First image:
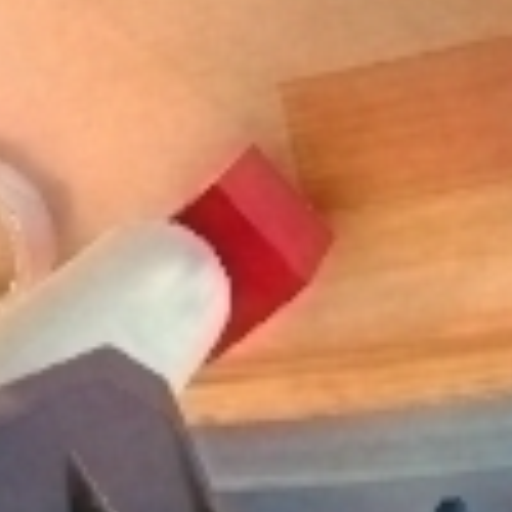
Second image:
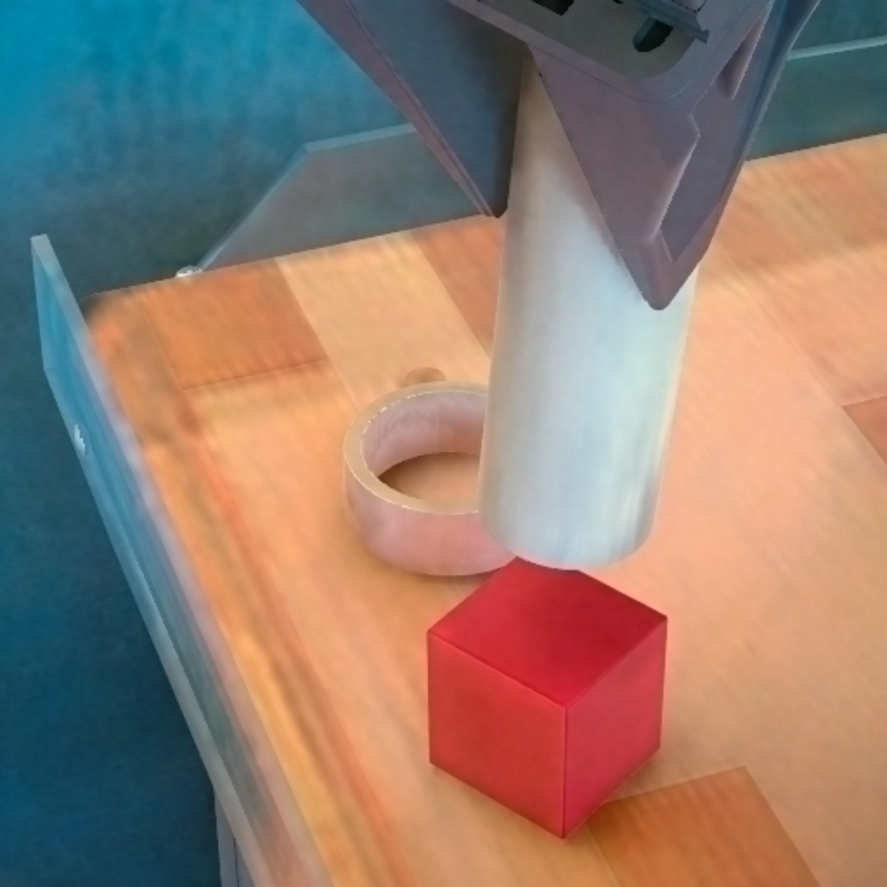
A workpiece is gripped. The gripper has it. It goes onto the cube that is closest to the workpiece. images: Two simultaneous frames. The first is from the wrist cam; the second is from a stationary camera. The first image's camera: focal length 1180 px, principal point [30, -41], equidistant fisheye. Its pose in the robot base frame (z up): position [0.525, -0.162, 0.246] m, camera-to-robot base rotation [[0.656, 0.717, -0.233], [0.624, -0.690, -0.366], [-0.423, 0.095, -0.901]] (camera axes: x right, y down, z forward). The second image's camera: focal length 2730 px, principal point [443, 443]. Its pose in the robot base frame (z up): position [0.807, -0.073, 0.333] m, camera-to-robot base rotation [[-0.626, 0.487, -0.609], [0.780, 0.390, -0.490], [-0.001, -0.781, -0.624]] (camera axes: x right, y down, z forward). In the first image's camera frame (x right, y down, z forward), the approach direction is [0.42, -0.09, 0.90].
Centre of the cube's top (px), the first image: [211, 277]
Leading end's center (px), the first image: [154, 293]
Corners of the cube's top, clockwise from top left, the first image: [116, 266], [214, 180], [311, 287], [207, 368]
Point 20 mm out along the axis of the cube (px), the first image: [179, 313]
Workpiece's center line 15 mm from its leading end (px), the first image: [130, 318]
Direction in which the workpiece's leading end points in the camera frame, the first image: [0.37, -0.03, 0.93]
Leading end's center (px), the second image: [565, 509]
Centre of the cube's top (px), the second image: [547, 622]
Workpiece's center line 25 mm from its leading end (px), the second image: [582, 390]
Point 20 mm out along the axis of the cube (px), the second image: [550, 528]
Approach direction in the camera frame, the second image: [0.00, 0.78, 0.62]
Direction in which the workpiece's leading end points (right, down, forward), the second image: [-0.07, 0.75, 0.66]
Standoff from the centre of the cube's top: 19.2 mm
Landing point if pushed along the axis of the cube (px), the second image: [562, 599]
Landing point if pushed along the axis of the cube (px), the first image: [186, 259]

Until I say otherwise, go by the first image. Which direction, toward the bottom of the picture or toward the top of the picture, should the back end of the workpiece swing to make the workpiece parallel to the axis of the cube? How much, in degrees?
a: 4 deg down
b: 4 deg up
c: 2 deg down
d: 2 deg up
a

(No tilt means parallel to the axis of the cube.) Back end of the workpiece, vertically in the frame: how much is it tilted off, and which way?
4°, up

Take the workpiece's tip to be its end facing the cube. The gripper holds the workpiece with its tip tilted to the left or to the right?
The tip is tilted to the left.

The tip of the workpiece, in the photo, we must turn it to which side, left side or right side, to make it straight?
right

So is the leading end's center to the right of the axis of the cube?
No

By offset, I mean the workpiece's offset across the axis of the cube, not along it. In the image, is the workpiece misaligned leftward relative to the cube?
Yes

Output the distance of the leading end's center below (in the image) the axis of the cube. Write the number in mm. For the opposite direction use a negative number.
-3.0

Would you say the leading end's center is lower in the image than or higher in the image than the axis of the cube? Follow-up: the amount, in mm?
Higher, 3.0 mm
